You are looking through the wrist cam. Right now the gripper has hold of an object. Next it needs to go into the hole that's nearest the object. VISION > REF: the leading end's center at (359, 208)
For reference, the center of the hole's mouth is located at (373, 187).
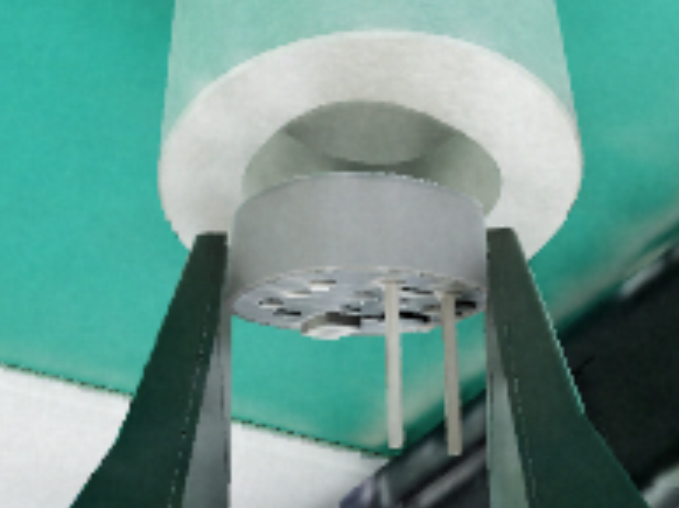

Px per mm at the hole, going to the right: 9.0
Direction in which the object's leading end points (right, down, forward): [-0.06, -0.88, 0.48]
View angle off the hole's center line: 50 deg
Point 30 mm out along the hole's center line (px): (383, 428)
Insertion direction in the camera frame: [-0.09, -0.64, 0.76]
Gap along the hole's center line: 5.1 mm
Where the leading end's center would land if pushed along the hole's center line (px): (358, 172)
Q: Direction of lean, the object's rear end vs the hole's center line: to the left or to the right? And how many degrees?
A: 1 deg left
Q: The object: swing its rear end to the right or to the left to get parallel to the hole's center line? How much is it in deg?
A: 1 deg right
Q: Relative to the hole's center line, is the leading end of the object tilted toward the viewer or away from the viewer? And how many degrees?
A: 21 deg toward
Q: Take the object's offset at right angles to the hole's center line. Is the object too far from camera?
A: No
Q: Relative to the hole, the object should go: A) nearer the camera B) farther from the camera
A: B
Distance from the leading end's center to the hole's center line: 3.0 mm
